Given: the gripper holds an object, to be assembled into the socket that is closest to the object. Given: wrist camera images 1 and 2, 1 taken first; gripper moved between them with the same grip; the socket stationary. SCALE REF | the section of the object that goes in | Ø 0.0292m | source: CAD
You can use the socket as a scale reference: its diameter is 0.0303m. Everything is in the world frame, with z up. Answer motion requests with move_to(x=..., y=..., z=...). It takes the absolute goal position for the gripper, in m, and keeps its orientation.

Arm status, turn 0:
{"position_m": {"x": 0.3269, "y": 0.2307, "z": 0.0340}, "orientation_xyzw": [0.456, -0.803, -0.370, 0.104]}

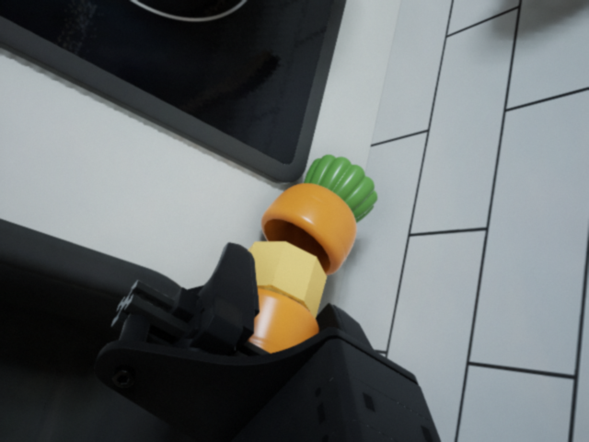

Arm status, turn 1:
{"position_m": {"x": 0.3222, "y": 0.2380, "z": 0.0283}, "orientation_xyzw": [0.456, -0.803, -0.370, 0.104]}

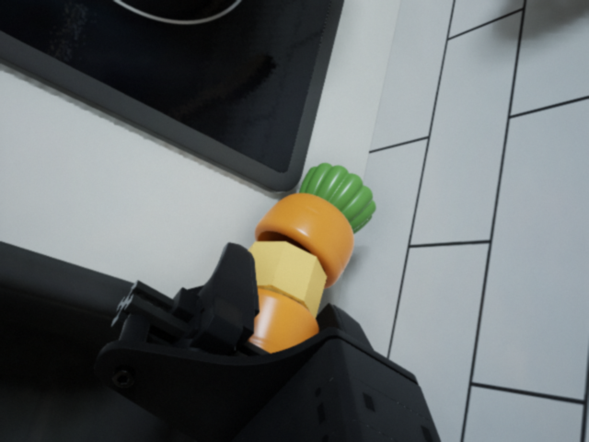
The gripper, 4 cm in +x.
move_to(x=0.3622, y=0.2380, z=0.0283)
